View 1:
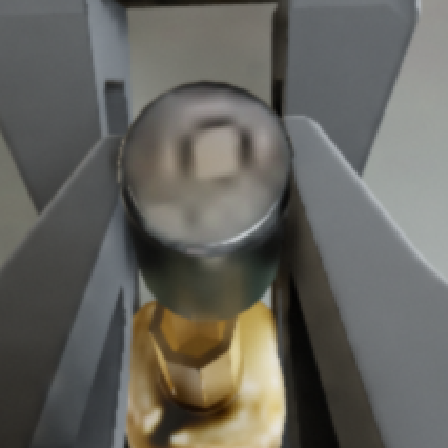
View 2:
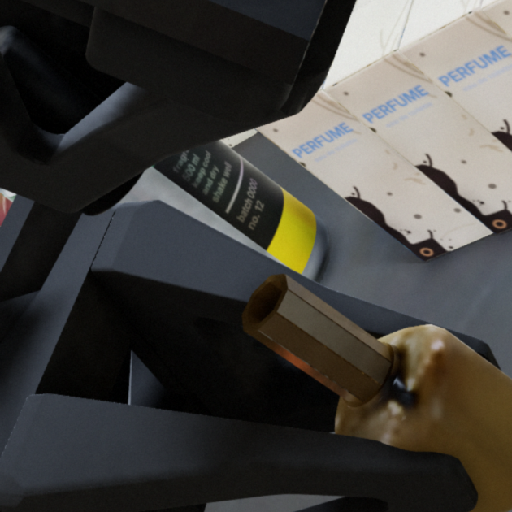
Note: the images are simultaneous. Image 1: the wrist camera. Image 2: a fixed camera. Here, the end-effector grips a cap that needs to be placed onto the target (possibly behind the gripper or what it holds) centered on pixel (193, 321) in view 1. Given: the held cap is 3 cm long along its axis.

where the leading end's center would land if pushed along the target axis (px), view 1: (214, 325)
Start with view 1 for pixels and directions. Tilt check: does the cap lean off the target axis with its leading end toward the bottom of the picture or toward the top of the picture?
up
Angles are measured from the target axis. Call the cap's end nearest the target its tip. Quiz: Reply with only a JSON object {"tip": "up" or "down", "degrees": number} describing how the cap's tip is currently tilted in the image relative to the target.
{"tip": "up", "degrees": 3}
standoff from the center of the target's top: 33.3 mm
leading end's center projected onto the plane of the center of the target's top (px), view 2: (270, 287)
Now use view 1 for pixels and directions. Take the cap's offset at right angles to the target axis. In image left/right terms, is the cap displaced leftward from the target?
No
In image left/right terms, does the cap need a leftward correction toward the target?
Yes
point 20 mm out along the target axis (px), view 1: (187, 278)
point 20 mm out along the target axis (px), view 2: (175, 238)
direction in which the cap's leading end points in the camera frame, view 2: [0.64, 0.61, 0.47]
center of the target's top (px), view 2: (264, 302)
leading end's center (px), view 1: (208, 247)
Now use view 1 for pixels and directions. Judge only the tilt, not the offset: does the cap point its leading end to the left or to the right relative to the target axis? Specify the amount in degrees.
left, 1°
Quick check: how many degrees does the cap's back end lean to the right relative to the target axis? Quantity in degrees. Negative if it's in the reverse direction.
1
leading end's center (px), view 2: (120, 178)
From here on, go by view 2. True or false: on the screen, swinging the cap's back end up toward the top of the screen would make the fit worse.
True
